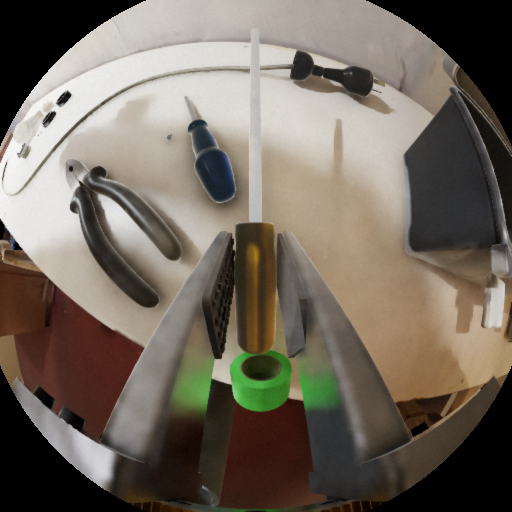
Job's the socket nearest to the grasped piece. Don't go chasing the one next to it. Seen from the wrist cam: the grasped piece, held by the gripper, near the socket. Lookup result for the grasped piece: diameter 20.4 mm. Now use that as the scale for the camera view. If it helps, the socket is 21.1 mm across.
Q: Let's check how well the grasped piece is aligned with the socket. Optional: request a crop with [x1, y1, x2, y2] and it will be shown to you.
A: [110, 190, 330, 410]
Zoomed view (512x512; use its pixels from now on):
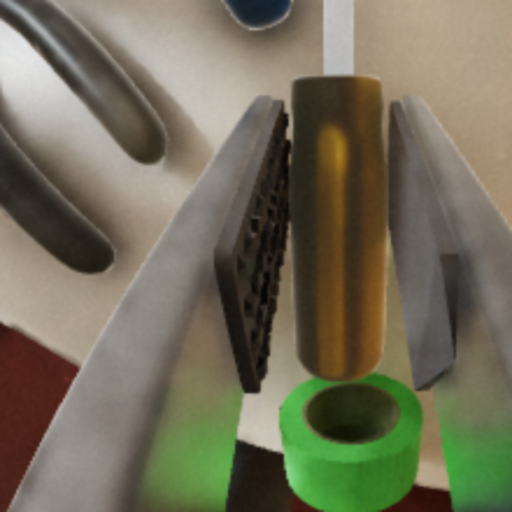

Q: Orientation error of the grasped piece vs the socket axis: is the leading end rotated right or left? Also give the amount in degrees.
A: Left, 1 degree

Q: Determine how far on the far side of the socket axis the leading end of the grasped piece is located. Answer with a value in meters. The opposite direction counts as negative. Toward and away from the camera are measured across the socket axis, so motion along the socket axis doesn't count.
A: 0.005

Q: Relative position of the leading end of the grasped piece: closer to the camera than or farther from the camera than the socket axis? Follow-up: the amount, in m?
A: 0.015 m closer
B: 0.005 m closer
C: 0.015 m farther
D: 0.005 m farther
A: D

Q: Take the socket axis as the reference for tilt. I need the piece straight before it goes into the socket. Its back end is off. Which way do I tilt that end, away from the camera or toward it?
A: Toward the camera.

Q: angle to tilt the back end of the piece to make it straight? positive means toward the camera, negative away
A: +2°
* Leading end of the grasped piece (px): [339, 365]
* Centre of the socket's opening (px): [350, 411]
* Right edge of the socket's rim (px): [395, 409]
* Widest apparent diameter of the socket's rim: 90 px
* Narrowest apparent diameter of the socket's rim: 57 px
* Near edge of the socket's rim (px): [352, 442]
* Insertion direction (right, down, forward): [0.03, 0.99, 0.16]
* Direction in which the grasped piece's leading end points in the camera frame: [0.01, 0.99, 0.13]
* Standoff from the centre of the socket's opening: 0.010 m
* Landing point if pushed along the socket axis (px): [340, 398]
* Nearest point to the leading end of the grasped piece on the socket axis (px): [349, 378]
